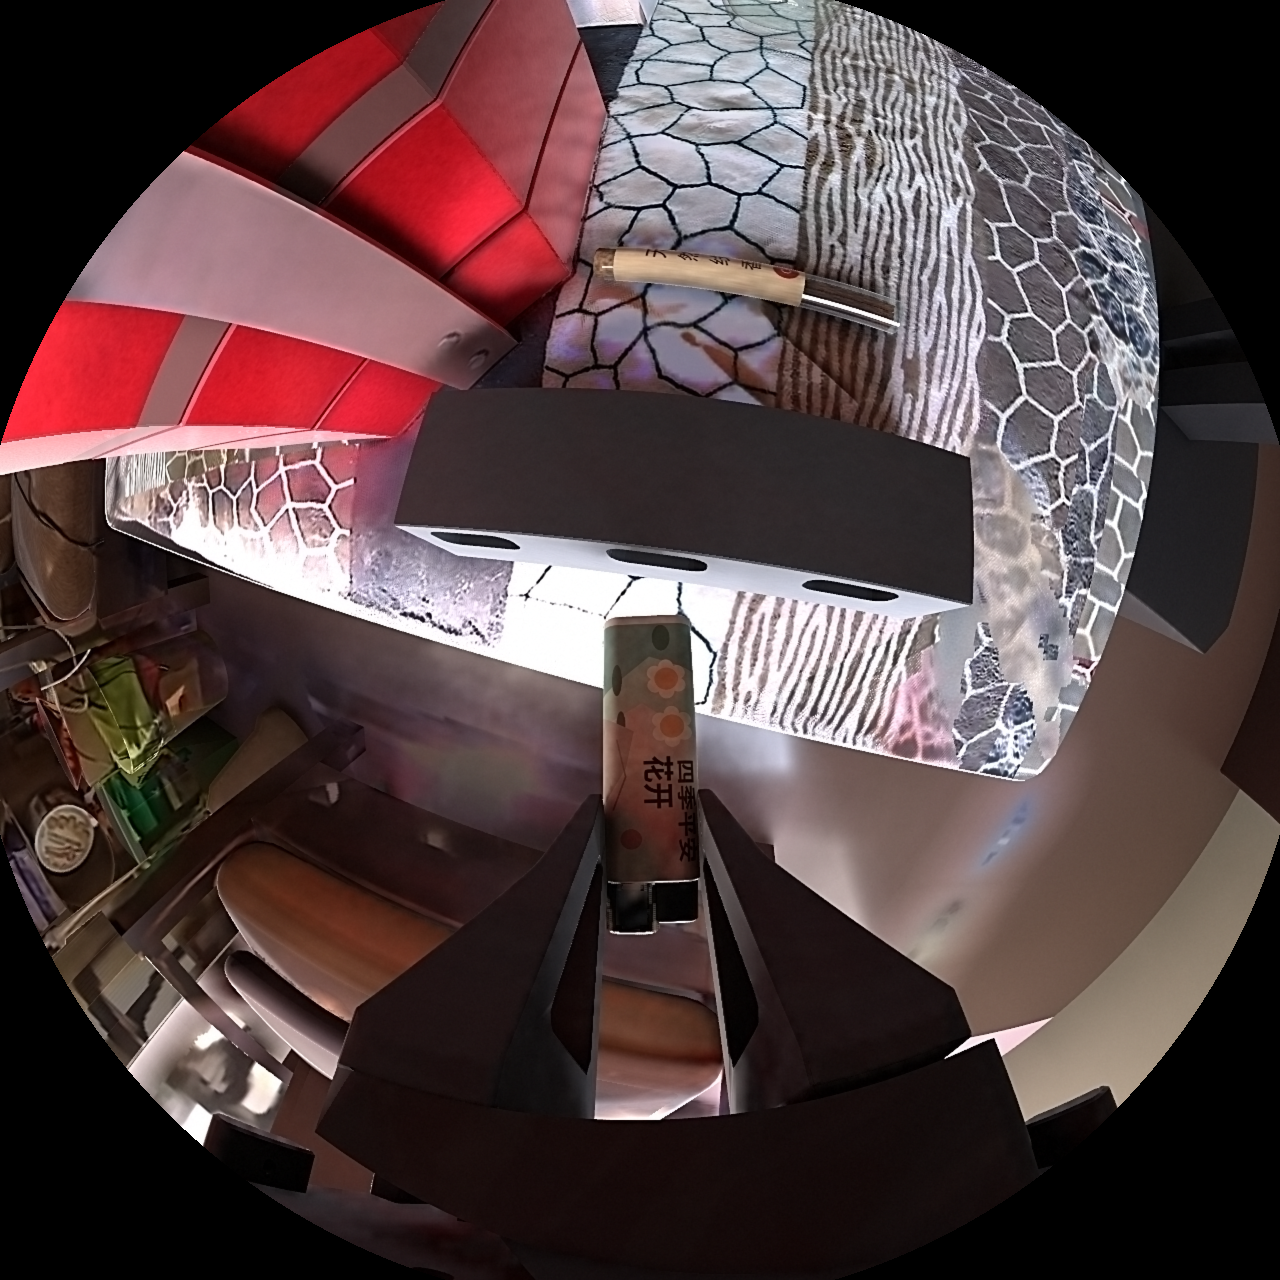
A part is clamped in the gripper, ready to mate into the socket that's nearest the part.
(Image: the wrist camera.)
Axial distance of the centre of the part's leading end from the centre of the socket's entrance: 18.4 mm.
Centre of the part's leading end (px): (647, 623)
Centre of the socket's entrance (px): (656, 560)
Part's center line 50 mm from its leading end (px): (651, 810)
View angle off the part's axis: 66.6 deg
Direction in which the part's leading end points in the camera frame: [-0.02, -0.93, 0.36]
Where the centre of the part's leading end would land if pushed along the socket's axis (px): (656, 558)
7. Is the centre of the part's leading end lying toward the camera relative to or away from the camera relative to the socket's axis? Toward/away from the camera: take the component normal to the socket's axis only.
Toward
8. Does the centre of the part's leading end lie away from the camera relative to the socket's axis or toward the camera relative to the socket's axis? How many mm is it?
Toward, 2.6 mm
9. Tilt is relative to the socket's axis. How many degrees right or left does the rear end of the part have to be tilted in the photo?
9.3° left.
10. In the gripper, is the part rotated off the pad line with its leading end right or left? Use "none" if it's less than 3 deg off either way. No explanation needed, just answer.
none
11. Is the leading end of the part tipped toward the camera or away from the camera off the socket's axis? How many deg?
Away, 19.7 deg
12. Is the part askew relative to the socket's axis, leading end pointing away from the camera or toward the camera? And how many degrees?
Away, 19.7 deg
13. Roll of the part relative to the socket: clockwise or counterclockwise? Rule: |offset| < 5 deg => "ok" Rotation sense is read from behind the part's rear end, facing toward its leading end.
ok
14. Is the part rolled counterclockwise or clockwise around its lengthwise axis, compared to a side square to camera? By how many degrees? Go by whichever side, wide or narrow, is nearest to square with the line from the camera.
Counterclockwise, 1.9 deg
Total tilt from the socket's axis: 21.7 deg
